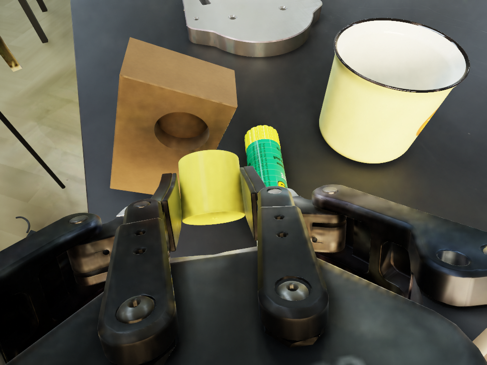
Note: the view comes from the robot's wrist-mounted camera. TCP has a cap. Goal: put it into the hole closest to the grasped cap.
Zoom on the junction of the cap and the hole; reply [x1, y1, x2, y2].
[100, 40, 390, 330]
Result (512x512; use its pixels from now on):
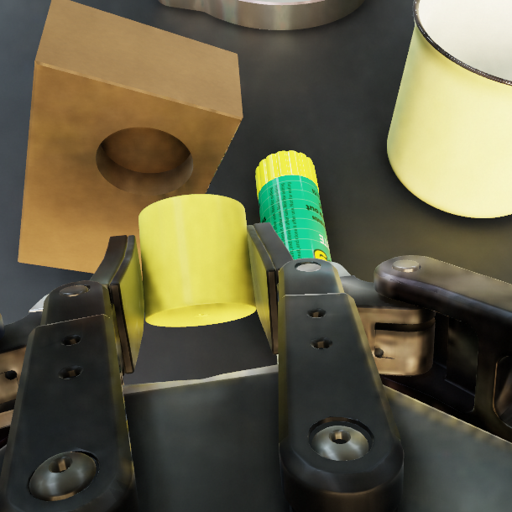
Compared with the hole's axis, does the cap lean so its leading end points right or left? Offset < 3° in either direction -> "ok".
Left
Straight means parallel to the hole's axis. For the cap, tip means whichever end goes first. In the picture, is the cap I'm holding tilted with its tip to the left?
Yes
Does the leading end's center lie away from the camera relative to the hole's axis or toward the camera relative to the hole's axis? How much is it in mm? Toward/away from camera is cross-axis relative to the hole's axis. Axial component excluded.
Toward, 16.7 mm
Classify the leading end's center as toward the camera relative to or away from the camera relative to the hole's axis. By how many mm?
Toward, 16.7 mm
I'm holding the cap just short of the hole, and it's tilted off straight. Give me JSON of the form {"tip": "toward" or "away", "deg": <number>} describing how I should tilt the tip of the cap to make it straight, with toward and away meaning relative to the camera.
{"tip": "away", "deg": 17}
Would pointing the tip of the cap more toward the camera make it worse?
Yes
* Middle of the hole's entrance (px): (145, 163)
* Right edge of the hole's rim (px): (193, 166)
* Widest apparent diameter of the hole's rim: 98 px
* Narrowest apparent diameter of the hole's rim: 67 px
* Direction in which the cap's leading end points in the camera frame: [-0.12, -0.95, 0.29]
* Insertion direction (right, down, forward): [-0.07, -0.82, 0.57]
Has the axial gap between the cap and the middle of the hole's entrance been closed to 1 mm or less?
No
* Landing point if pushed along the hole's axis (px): (192, 130)
